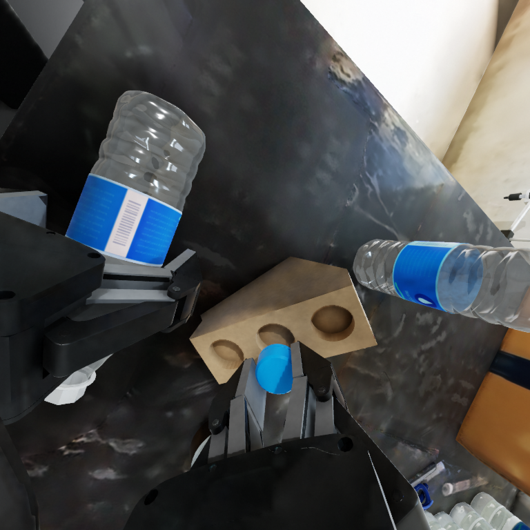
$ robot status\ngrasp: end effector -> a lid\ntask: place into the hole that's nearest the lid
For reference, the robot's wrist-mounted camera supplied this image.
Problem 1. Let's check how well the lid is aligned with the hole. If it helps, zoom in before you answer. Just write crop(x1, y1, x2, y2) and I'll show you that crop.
crop(240, 290, 340, 390)
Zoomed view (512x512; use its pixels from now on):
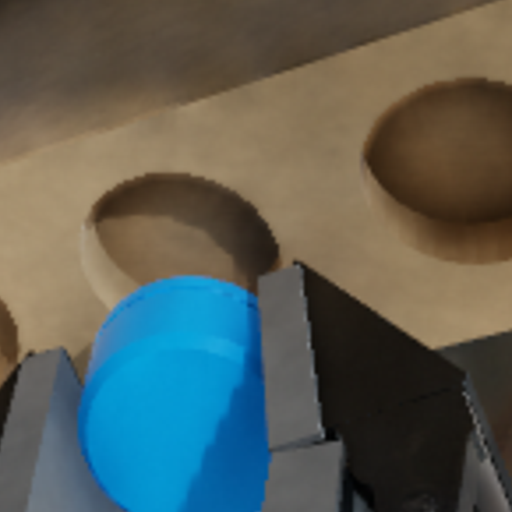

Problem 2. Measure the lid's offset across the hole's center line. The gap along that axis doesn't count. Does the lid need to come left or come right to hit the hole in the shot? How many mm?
Left, 5.5 mm

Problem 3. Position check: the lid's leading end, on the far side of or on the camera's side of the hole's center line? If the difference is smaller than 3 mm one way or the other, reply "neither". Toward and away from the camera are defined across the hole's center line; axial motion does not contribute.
far side

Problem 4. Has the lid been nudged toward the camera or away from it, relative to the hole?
Away from it

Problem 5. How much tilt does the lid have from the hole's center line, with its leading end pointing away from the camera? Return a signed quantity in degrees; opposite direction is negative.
10

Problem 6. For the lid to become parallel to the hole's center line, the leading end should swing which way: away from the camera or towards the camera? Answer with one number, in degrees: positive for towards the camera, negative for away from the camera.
10
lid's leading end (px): (195, 371)
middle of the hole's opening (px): (178, 259)
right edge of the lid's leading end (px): (300, 394)
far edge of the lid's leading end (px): (178, 462)
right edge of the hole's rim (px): (279, 282)
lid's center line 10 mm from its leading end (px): (190, 415)
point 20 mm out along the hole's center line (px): (158, 354)
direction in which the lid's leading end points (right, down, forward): [0.12, -0.19, 0.97]
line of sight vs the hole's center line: 39°
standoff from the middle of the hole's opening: 14.0 mm
